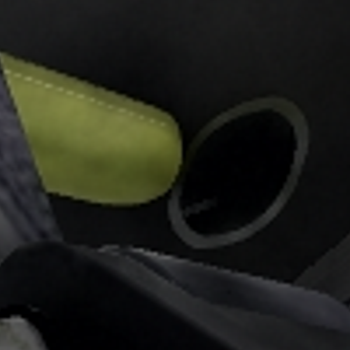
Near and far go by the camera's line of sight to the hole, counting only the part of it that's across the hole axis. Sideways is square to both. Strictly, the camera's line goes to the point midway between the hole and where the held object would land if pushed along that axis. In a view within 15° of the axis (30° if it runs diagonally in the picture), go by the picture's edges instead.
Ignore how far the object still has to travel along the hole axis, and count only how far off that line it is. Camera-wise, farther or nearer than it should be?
Farther
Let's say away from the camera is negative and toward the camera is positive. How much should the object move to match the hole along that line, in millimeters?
+7 mm
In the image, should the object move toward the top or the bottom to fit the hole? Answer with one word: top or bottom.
bottom
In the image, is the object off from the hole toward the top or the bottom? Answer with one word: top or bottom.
top
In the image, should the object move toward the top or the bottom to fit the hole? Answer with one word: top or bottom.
bottom
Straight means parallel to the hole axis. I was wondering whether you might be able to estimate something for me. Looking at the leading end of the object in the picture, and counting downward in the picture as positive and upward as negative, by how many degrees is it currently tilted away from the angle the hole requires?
+22°
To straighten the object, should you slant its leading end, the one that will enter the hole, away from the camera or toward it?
away
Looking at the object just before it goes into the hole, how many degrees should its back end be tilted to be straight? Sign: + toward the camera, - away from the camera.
+5°
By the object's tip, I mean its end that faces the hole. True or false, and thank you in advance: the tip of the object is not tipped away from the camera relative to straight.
True
